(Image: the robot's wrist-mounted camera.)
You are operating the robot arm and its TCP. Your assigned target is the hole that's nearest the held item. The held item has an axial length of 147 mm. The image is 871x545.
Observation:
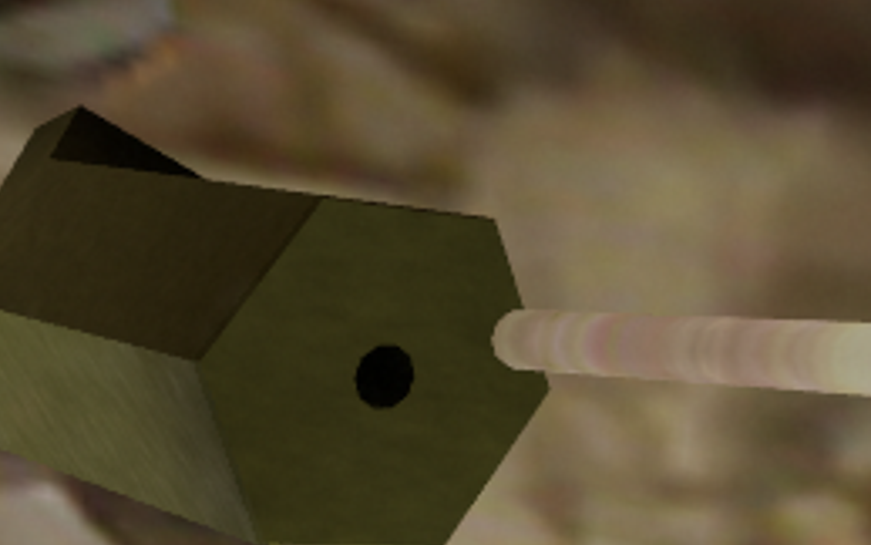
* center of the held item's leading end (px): [507, 338]
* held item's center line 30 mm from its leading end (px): [776, 353]
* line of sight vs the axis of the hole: 29 degrees
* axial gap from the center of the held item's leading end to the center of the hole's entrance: 22.3 mm
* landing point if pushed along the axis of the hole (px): [346, 306]
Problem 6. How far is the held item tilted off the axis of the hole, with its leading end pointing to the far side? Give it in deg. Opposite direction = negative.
2
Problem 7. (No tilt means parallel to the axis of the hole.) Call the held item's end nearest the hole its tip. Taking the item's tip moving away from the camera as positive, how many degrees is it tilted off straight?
2°
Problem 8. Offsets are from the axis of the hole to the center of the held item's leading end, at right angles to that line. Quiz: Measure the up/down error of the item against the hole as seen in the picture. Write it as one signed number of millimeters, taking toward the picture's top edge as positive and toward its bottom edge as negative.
+4.4 mm
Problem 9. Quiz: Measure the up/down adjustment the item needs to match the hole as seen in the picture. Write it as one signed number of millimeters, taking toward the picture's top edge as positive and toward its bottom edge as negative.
-4.4 mm
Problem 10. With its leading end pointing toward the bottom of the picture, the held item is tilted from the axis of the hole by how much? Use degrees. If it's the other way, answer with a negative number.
4
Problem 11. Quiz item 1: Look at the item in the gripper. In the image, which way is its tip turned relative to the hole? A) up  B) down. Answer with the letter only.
B
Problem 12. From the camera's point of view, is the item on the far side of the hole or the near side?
The near side
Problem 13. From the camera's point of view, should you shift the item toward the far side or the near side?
The far side
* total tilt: 5 degrees
